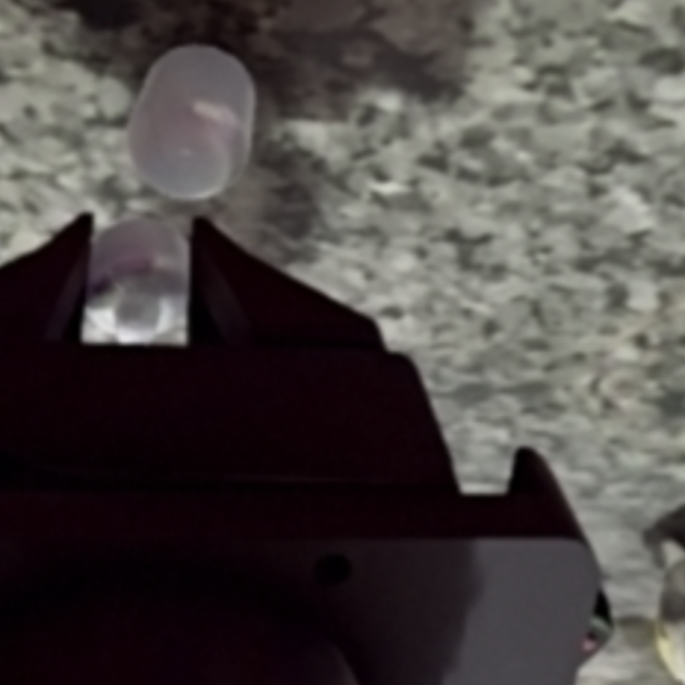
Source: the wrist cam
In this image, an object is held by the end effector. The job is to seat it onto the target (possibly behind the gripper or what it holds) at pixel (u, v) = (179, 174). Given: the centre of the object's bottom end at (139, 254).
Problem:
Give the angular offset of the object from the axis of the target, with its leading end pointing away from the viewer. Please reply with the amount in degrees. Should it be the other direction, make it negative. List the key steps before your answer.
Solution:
If it were straight, the object would be seen about 53° from end-on
It's seen about 46° from end-on
Its tail end leans 53 - 46 = 7° toward the viewer, so its leading end points away from the viewer
=> 7
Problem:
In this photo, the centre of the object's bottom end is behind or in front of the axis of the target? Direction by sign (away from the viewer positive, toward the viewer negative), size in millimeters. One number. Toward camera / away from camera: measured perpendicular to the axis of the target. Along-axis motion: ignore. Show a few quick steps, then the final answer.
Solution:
Leading end at (139, 254), target at (179, 174)
Gap along the axis ≈ 13.8 mm
Pushed straight on, it lands at (152, 206)
Its miss has a component of 37.1 px away from the viewer
Scale that way ≈ 2.97 px/mm
Offset = 37.1 / 2.97 = 12.5 mm
=> 12.5
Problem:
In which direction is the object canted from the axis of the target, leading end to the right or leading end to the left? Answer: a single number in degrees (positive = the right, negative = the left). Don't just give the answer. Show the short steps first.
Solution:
Leading end at (139, 254)
20 mm back along its center line: (136, 330)
If it were straight, that would be at (117, 335)
The difference has a component of 16.7 px to the right
At about 4.9 px/mm, that's 16.7 / 4.9 = 3.4 mm
Its tail end leans asin(3.4 / 20) = 10° that way, so its leading end points to the left
=> -10
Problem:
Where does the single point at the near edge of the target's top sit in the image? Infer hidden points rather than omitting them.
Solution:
(186, 148)
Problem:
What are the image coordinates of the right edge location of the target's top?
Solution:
(215, 183)
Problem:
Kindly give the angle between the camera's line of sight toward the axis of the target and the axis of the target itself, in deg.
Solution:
48
